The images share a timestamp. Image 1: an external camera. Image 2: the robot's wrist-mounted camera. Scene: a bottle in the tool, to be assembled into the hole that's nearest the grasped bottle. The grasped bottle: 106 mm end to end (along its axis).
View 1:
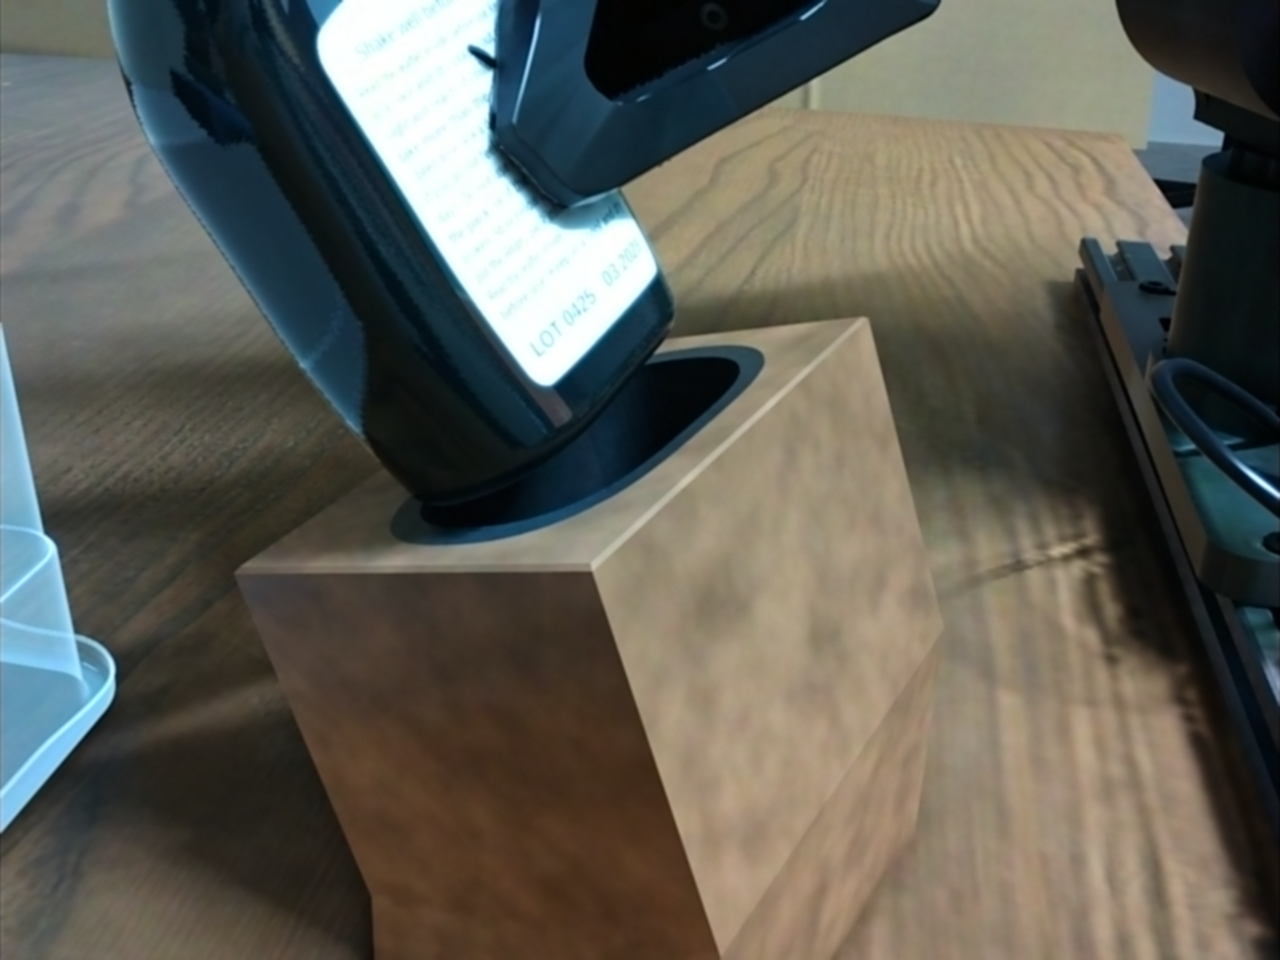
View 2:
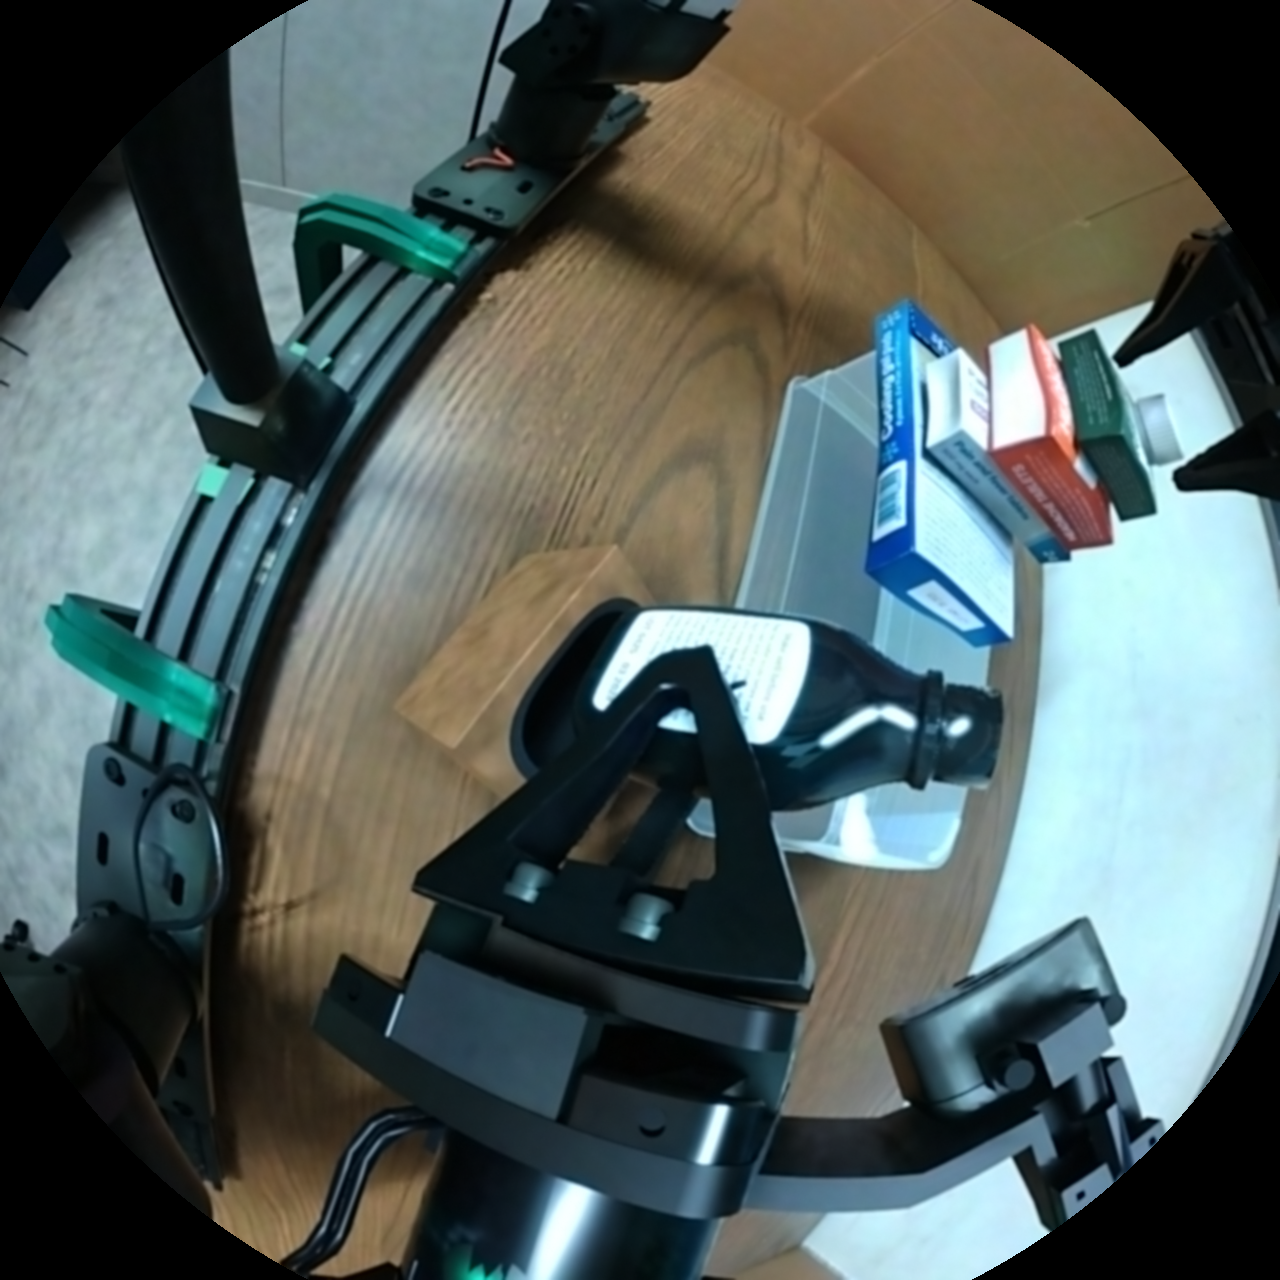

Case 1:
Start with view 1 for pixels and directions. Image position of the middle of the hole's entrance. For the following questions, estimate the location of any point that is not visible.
[586, 434]

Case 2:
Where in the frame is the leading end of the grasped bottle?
[558, 409]

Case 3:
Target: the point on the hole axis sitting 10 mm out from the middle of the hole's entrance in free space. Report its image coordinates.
[565, 368]

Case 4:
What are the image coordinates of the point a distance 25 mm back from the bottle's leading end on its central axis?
[457, 255]

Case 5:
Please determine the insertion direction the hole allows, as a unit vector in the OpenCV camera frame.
[0.28, 0.90, 0.34]

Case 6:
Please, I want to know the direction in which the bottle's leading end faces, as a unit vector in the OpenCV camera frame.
[0.52, 0.80, 0.32]

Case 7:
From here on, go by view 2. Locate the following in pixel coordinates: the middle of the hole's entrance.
[593, 694]

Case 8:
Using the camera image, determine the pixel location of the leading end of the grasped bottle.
[614, 681]

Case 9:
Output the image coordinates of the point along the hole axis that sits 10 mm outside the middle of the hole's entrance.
[614, 699]

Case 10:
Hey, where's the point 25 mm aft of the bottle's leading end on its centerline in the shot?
[688, 694]

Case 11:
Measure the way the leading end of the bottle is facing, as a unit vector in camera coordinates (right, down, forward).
[-0.85, -0.10, 0.51]

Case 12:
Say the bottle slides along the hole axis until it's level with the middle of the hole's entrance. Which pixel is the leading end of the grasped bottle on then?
[601, 678]

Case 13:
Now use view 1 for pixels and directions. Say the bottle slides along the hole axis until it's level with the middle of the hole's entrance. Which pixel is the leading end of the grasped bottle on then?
[572, 450]

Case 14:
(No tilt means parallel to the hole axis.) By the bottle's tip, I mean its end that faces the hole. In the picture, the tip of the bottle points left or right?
right

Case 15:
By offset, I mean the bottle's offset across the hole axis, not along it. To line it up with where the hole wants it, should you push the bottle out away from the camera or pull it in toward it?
Push out

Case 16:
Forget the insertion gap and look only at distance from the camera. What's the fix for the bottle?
Move it away from the camera.
